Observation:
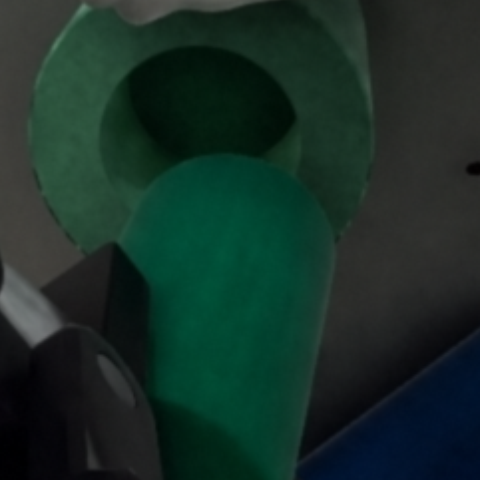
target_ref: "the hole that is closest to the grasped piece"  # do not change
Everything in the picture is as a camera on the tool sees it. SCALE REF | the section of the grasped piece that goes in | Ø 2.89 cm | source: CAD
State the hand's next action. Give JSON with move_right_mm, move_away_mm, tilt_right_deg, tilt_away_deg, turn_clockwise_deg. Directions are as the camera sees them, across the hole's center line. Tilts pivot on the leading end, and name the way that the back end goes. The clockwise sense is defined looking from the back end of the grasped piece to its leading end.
{"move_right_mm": -7.6, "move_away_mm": -7.2, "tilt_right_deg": 4, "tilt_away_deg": -5, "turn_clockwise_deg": 0}
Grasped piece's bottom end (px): (231, 249)
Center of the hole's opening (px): (199, 144)
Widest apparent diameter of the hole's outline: 202 px
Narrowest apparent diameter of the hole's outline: 190 px
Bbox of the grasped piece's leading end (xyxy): [128, 152, 335, 339]
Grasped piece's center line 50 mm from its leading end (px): (161, 456)
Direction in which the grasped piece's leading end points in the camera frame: [0.16, -0.45, 0.88]
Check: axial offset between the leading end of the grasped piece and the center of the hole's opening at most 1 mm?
No
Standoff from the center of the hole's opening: 19.1 mm
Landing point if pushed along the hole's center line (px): (239, 199)
